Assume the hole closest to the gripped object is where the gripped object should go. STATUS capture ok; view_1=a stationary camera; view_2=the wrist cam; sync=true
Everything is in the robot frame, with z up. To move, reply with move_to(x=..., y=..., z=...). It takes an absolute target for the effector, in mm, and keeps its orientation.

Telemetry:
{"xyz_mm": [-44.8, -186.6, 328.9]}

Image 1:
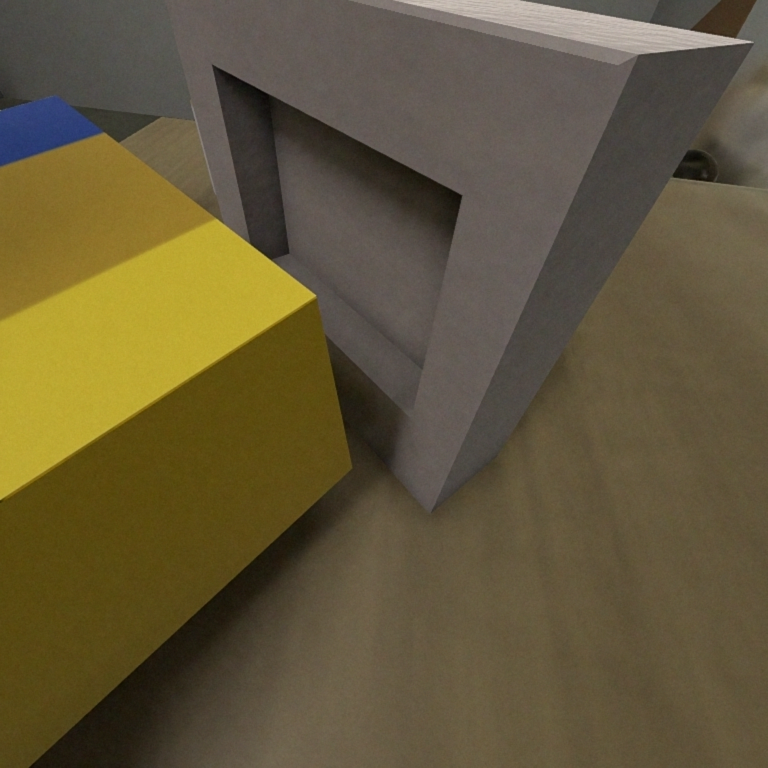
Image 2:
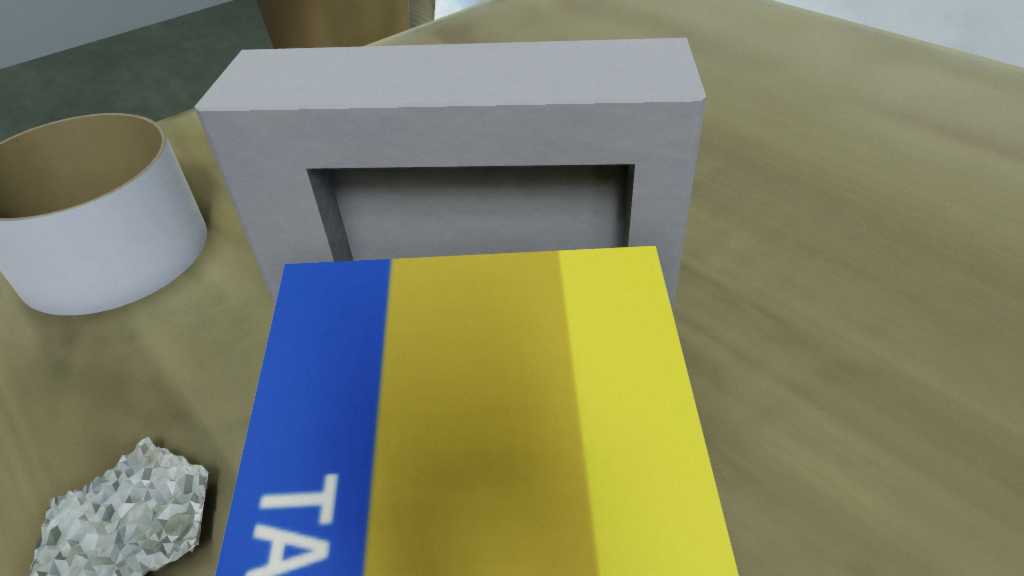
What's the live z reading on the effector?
328.9 mm
